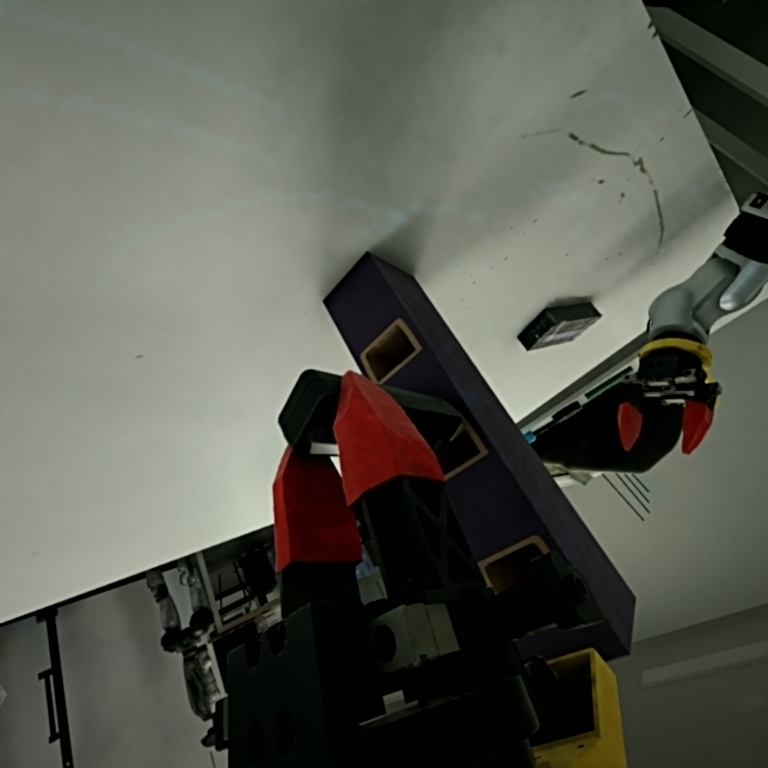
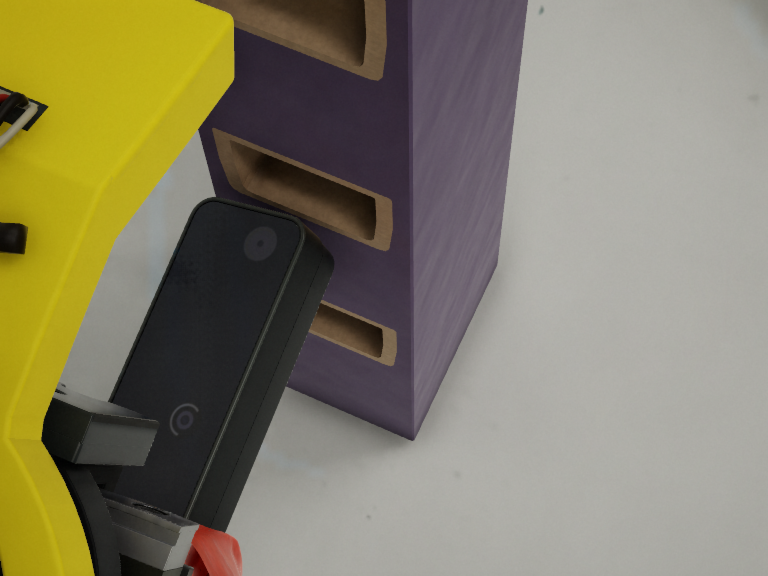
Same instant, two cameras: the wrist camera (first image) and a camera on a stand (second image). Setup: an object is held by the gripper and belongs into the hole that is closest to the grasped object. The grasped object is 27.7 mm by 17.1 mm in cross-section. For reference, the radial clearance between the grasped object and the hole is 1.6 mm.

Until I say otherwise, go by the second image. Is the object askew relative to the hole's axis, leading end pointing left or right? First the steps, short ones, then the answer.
Leading end at (273, 222)
50 mm back along its center line: (175, 452)
If it were straight, that would be at (156, 437)
The difference has a component of 23.5 px right
At about 5.21 px/mm, that's 23.5 / 5.21 = 4.5 mm
Its rear end leans asin(4.5 / 50) = 5° that way, so its leading end points left
So: left

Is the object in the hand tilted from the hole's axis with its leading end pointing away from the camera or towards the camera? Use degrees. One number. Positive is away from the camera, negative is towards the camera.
-8

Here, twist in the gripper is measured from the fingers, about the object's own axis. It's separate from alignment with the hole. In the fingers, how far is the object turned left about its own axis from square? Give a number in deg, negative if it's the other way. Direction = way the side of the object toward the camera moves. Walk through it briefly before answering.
Across its leading end, its midline runs from (224, 209) to (324, 235)
Square in the fingers, that would run from (218, 202) to (329, 241)
So it's rolled about 18° left
So: 18

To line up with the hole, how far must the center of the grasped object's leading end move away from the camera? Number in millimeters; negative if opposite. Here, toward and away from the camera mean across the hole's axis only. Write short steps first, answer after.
The second image: leading end at (273, 222), hole at (305, 192)
The first image: leading end at (440, 428), hole at (446, 450)
Let g be the gap along the axis, d the offset away from the second image's camera, and s the offset to the right in the second image
s ≈ -2.8 mm
In the second image it looks 8.2 mm out along the axis: 0.92 g + 0.39 d = 8.2
In the first image it looks -11.5 mm across the axis (down is positive): -1.0 d + 0.09 s = -11.5
Solving: g = 4.1 mm, d = 11.2 mm
So: -11.2

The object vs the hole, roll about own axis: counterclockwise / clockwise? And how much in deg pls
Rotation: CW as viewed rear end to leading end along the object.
counterclockwise, 19 degrees

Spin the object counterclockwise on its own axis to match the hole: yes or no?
no

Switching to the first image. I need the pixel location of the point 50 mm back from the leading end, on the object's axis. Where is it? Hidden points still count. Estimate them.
(373, 419)

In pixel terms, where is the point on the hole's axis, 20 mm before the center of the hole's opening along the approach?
(427, 454)

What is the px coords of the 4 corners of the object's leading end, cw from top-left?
(443, 399), (465, 418), (438, 457), (418, 436)

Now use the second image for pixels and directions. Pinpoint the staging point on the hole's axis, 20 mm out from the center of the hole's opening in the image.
(259, 277)

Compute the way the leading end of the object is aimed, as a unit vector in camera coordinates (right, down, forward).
[0.37, -0.91, 0.21]

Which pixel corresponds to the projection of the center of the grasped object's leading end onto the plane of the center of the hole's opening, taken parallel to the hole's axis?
(282, 205)

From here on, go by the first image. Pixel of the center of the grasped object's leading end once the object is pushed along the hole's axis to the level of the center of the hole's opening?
(444, 427)

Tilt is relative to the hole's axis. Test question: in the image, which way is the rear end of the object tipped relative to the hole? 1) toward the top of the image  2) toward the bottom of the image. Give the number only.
1
